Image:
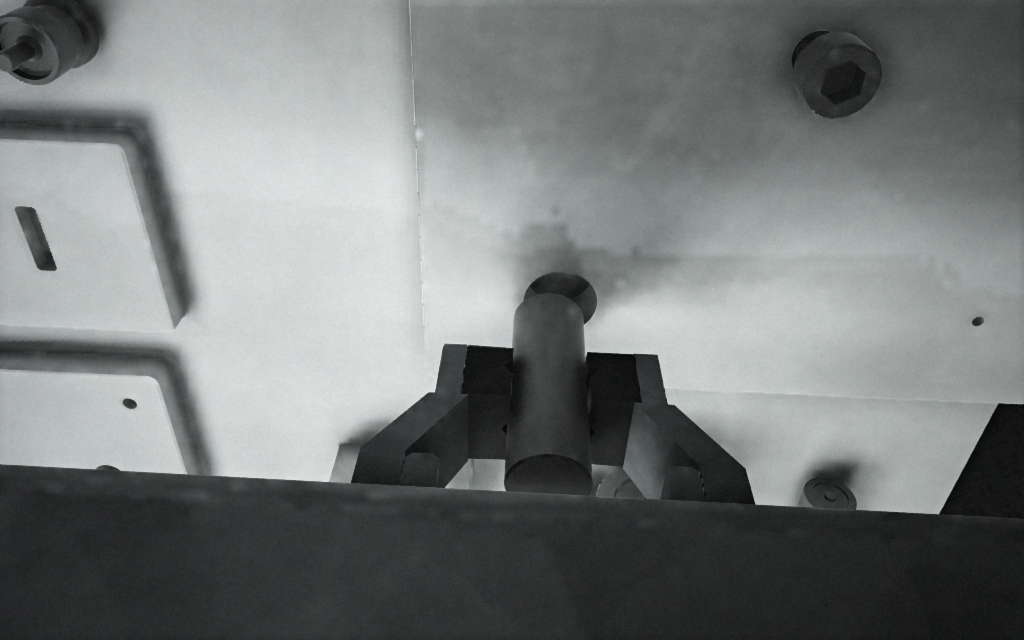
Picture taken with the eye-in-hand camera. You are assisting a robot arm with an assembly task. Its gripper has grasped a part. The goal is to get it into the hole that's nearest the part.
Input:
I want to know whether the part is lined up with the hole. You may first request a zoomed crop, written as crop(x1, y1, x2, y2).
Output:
crop(350, 210, 700, 560)
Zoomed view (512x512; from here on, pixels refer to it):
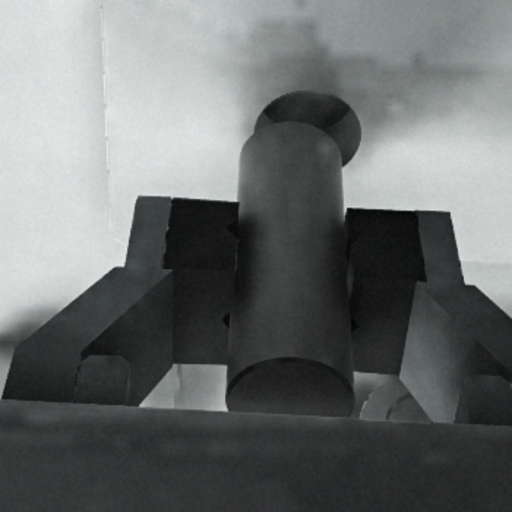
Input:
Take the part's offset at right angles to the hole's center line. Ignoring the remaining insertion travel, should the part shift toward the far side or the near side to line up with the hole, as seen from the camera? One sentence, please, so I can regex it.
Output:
It should shift toward the near side.
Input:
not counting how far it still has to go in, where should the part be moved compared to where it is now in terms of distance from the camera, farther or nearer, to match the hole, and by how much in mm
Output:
nearer, 3.2 mm
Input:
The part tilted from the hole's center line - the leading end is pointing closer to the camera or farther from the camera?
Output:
Closer
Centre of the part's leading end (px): (290, 160)
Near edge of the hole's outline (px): (307, 90)
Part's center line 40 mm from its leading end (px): (290, 350)
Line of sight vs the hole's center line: 35°
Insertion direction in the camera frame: [0.03, -0.59, 0.81]
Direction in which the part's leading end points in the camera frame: [0.04, -0.62, 0.78]
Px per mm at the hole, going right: 6.3
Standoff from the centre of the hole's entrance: 2.3 mm
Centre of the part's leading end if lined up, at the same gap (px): (307, 143)
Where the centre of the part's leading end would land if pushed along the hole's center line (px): (290, 152)
